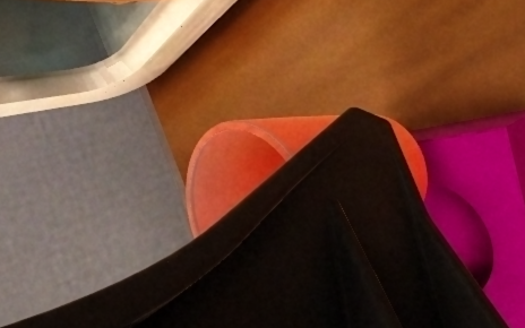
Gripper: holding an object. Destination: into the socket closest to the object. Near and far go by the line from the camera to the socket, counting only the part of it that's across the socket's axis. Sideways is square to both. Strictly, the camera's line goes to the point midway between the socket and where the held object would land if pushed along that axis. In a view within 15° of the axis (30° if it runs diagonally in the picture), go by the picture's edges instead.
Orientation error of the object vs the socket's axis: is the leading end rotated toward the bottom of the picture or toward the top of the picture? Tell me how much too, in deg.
2° down
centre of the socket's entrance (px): (431, 243)
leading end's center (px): (380, 170)
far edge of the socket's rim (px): (390, 264)
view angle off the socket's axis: 37°
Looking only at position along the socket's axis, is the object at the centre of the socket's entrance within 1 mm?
no
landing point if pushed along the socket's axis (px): (393, 164)
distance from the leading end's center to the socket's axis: 25.8 mm
